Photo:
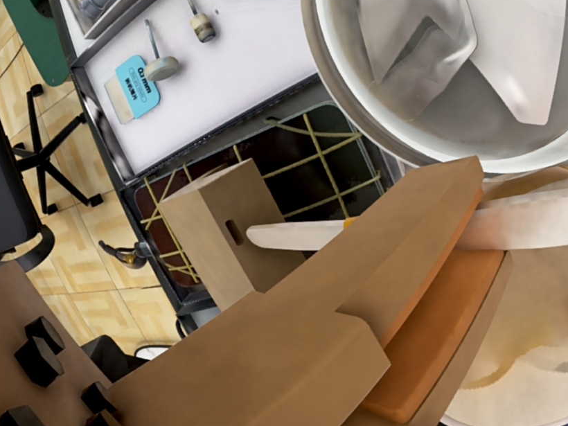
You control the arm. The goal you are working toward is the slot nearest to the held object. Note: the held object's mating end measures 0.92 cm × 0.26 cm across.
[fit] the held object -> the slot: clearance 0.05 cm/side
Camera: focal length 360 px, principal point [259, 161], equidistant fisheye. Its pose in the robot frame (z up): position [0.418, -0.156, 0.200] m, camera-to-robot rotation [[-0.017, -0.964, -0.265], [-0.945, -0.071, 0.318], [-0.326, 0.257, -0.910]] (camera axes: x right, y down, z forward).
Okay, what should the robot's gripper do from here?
Swing the held object's tail end 3.0° to the far side, pivoting on its leading end. Turn it 9.4° clockwise, as seen from its tail end. Shift the held object 2 mm toward the top of the picture and 3 mm to the near side. Then slide it straight in.
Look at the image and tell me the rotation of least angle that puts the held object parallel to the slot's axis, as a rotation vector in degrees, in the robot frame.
[3, 1, -1]
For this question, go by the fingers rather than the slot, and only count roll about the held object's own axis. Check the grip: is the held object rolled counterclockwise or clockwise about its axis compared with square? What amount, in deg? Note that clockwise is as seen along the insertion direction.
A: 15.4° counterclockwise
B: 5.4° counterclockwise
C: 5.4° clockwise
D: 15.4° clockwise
B
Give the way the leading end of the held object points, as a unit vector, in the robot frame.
[-0.40, 0.71, -0.58]
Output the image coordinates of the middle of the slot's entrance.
[234, 232]
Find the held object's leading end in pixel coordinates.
[250, 236]
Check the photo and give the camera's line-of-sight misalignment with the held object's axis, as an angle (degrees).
26.9
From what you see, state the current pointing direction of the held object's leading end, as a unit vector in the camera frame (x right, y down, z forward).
[-0.47, 0.19, 0.86]
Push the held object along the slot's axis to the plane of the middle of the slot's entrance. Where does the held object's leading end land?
[242, 236]
